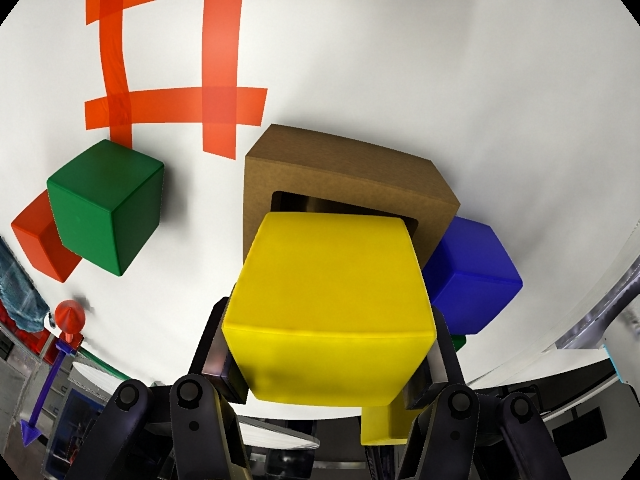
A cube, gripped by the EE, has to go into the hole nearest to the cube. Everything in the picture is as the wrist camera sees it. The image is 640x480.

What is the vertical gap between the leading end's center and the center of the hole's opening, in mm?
3

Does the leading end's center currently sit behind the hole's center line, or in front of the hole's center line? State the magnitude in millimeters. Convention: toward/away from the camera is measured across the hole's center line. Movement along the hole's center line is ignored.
1 mm behind

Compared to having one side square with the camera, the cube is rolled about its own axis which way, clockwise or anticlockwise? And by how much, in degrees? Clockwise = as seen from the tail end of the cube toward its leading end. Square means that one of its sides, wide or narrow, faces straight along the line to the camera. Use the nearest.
3° clockwise

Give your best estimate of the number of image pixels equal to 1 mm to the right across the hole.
2.4

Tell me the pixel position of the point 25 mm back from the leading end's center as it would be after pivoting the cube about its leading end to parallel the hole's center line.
[329, 316]

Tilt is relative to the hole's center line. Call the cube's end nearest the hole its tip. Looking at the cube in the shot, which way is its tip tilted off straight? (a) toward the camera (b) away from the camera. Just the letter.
b

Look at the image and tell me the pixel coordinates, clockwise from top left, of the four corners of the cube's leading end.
[265, 208], [405, 215], [381, 305], [276, 300]

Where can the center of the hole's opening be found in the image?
[333, 259]

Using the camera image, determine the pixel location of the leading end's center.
[332, 264]

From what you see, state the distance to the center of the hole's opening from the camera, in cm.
10.9 cm

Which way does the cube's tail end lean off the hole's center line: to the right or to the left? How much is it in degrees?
1° right

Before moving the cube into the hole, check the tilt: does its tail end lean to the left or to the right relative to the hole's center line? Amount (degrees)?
1° right

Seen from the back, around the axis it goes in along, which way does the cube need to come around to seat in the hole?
Clockwise

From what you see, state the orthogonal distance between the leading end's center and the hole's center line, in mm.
1
